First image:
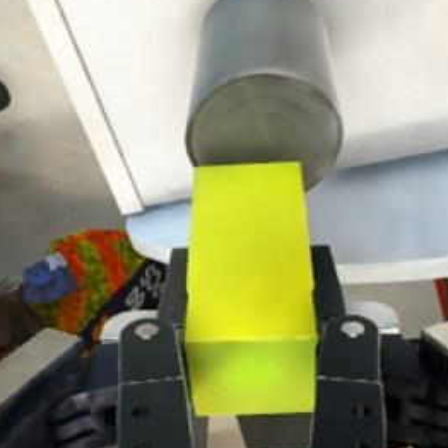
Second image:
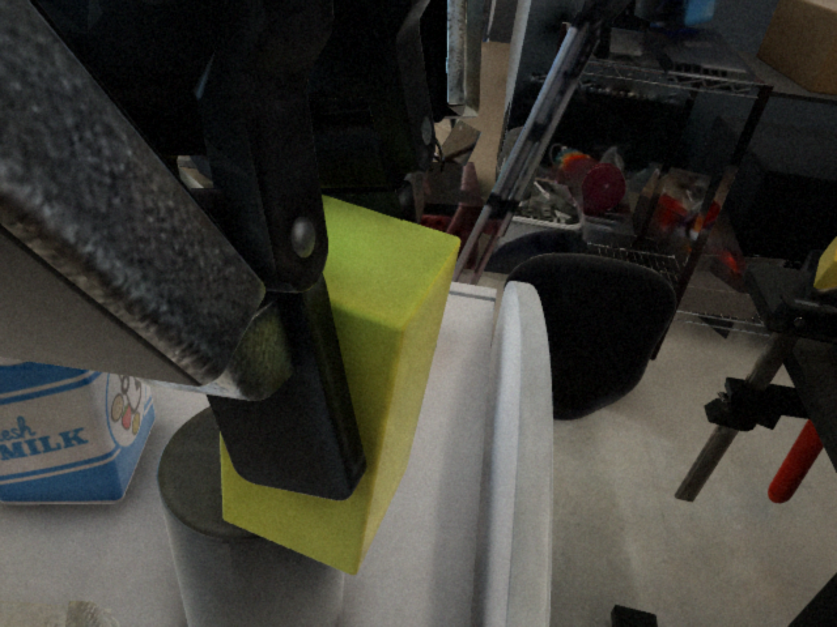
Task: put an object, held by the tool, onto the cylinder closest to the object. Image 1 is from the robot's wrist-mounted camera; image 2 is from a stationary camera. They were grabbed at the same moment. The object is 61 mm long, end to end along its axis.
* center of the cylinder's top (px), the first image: (264, 140)
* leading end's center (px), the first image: (249, 202)
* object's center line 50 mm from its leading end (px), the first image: (252, 341)
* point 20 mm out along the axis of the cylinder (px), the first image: (264, 184)
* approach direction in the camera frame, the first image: [0.02, -0.61, 0.79]
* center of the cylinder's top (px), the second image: (255, 456)
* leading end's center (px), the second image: (321, 492)
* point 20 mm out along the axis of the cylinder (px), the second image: (250, 393)
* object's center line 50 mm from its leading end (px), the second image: (342, 304)
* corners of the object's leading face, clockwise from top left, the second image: (293, 423), (407, 468), (355, 579), (220, 521)
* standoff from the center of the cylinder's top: 2.8 mm
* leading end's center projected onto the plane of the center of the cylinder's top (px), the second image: (321, 500)
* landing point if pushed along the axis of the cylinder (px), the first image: (249, 196)
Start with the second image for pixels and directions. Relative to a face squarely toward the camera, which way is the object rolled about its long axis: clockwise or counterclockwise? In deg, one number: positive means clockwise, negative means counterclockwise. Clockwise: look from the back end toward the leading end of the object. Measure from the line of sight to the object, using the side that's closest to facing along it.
21
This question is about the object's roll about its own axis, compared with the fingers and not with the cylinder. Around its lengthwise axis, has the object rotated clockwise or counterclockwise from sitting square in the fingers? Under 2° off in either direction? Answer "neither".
neither
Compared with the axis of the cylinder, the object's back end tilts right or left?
right
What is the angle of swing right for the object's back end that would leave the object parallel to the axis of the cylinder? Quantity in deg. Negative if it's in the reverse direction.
-4
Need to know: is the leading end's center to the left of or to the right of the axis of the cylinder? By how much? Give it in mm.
right, 13.9 mm
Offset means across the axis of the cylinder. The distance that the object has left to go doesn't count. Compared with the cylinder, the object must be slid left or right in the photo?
Left
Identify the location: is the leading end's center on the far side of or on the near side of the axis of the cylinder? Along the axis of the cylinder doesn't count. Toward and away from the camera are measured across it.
near side
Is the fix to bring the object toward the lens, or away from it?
Away from the lens, 14.0 mm.
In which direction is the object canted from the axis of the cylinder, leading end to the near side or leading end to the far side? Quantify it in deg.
far side, 1°
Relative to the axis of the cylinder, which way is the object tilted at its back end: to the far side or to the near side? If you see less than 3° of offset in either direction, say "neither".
neither
